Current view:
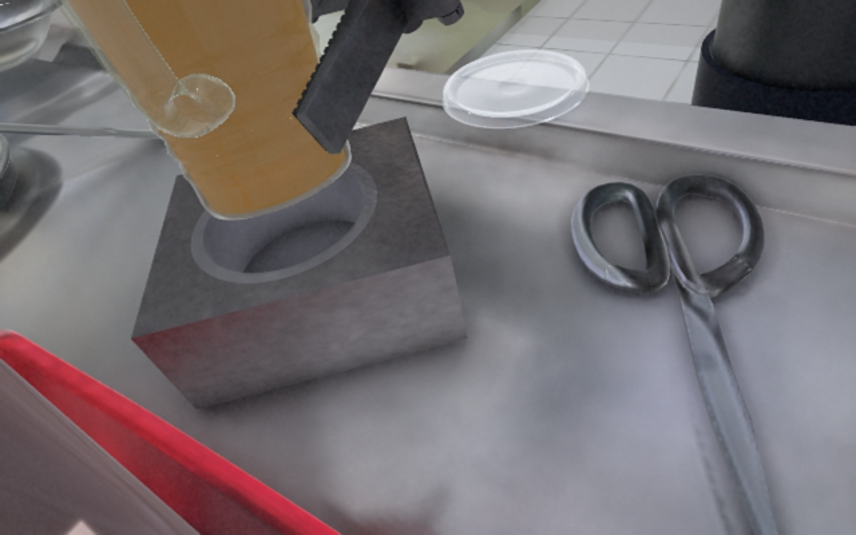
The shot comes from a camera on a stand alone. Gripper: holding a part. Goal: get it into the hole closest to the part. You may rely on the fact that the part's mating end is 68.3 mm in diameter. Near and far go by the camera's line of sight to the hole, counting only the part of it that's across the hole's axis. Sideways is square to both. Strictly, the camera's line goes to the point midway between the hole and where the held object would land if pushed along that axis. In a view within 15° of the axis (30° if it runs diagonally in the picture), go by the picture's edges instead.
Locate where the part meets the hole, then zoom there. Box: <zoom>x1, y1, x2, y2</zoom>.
<zoom>0, 0, 500, 500</zoom>
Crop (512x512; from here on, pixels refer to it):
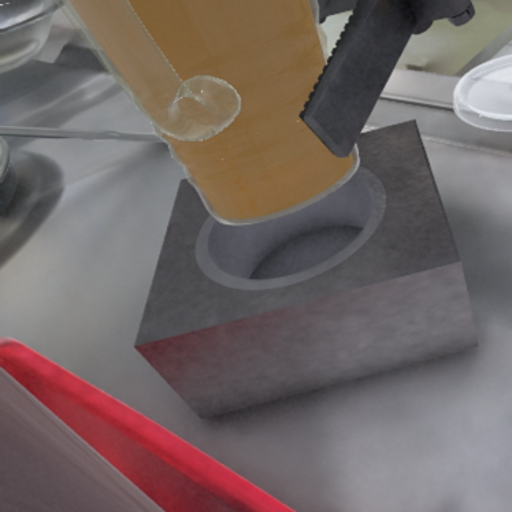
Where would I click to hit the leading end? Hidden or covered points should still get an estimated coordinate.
(288, 187)
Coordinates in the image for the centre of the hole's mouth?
(290, 217)
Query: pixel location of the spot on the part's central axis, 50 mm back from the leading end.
(232, 67)
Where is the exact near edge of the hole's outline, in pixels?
(313, 267)
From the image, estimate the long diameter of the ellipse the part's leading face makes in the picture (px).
155 px
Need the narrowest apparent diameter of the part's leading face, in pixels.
50 px
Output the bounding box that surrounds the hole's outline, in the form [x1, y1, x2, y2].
[208, 167, 373, 279]
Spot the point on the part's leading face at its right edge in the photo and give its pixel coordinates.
(358, 158)
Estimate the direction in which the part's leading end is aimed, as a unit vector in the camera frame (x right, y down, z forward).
[0.27, 0.80, 0.53]
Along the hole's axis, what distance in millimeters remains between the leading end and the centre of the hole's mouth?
8.8 mm
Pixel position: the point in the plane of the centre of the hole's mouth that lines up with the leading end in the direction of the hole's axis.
(296, 204)
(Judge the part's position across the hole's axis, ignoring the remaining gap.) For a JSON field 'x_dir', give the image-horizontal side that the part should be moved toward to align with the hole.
left
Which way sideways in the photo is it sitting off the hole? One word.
right
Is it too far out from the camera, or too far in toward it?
Too far out from the camera, 7.7 mm.
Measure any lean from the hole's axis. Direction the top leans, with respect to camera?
Away from the camera.
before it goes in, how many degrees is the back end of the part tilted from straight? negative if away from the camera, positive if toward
-13°
